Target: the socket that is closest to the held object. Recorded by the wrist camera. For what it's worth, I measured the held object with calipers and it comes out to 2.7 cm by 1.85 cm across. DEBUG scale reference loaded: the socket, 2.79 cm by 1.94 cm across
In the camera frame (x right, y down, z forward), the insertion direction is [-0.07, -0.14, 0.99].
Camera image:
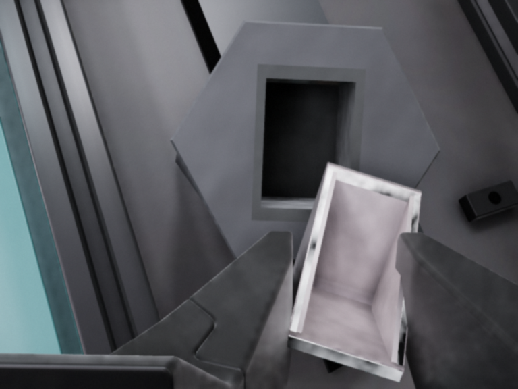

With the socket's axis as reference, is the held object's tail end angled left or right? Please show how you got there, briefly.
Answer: Leading end at (351, 240)
30 mm back along its center line: (369, 284)
If it were straight, that would be at (395, 283)
The difference has a component of 25.2 px left
At about 6.62 px/mm, that's 25.2 / 6.62 = 3.8 mm
Its tail end leans asin(3.8 / 30) = 7° that way, so its leading end points right
So: left

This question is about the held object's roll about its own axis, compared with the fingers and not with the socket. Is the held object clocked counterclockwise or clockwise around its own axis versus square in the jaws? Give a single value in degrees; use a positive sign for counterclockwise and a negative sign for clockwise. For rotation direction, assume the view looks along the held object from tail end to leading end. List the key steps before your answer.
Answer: Across its leading end, its midline runs from (306, 226) to (396, 255)
Square in the fingers, that would run from (304, 240) to (398, 241)
So it's rolled about 17° clockwise
So: -17

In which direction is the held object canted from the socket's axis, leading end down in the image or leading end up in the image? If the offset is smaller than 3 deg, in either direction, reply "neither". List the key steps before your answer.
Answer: Leading end at (351, 240)
30 mm back along its center line: (369, 284)
If it were straight, that would be at (395, 283)
The difference has a component of 1.1 px down in the image
At about 6.54 px/mm, that's 1.1 / 6.54 = 0.2 mm
Its tail end leans asin(0.2 / 30) = 0° that way
So: neither

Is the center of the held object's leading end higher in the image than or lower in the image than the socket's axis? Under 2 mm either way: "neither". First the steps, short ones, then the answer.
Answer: Leading end at (351, 240), socket at (308, 145)
Gap along the axis ≈ 15.7 mm
Pushed straight in, it lands at (335, 226)
Its miss has a component of 80.8 px down in the image
Scale that way ≈ 4.53 px/mm
Offset = 80.8 / 4.53 = 17.8 mm
So: lower

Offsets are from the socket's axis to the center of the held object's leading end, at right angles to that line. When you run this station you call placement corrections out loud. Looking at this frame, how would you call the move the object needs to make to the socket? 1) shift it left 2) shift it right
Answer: 1

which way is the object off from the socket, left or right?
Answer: right

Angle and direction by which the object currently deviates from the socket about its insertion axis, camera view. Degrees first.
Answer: 15° clockwise
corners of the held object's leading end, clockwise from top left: (327, 161), (419, 189), (374, 317), (285, 290)
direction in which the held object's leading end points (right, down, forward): [0.06, -0.14, 0.99]
